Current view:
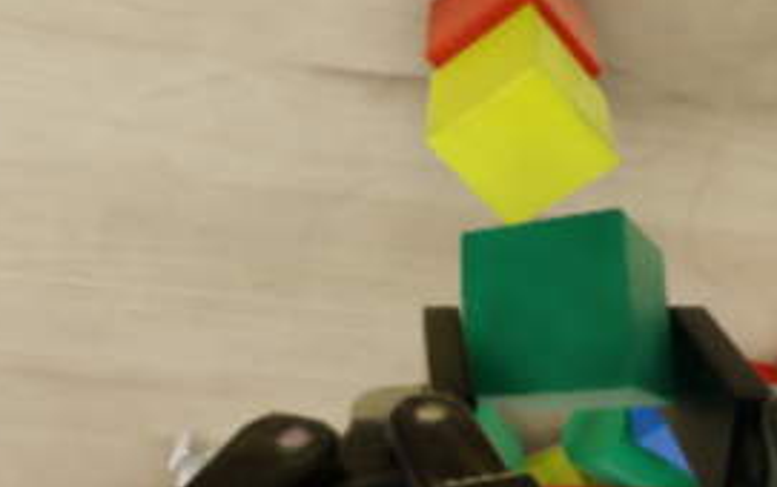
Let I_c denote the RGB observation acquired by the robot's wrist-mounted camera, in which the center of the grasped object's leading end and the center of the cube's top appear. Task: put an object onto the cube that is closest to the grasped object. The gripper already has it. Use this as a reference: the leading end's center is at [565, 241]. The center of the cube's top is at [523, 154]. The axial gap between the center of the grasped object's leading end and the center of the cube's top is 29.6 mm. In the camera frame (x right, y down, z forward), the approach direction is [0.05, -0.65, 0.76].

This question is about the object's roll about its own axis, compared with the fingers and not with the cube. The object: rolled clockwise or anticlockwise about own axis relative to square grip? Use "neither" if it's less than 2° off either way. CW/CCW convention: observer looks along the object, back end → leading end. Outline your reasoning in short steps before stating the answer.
Across its leading end, its midline runs from [492, 252] to [644, 229]
Square in the fingers, that would run from [486, 241] to [644, 241]
So it's rolled about 29° anticlockwise
So: anticlockwise
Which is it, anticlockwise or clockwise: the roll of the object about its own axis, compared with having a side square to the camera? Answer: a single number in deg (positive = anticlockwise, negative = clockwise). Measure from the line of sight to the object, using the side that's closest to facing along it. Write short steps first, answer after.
Across its leading end, its midline runs from [492, 252] to [644, 229]
Square to the camera, that would run from [486, 245] to [646, 236]
So it's rolled about 18° anticlockwise
So: 18
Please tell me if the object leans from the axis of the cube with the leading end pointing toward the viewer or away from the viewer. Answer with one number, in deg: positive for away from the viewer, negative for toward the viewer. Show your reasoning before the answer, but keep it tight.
If it were straight, the object would be seen about 39° from end-on
It's seen about 74° from end-on
Its back end leans 74 - 39 = 35° away from the viewer, so its leading end points toward the viewer
So: -35
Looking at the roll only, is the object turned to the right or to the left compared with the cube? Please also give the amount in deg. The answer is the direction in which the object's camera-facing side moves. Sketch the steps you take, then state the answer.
Across its leading end, its midline runs from [492, 252] to [644, 229]
Matched to the cube, that would run from [500, 255] to [637, 224]
So it's rolled about 13° to the right
So: right, 13°
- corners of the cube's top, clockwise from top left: [423, 142], [538, 63], [622, 165], [510, 232]
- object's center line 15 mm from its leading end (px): [569, 321]
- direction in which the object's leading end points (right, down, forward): [-0.01, -0.97, 0.26]
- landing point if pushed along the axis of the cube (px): [553, 151]
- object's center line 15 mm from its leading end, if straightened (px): [572, 296]
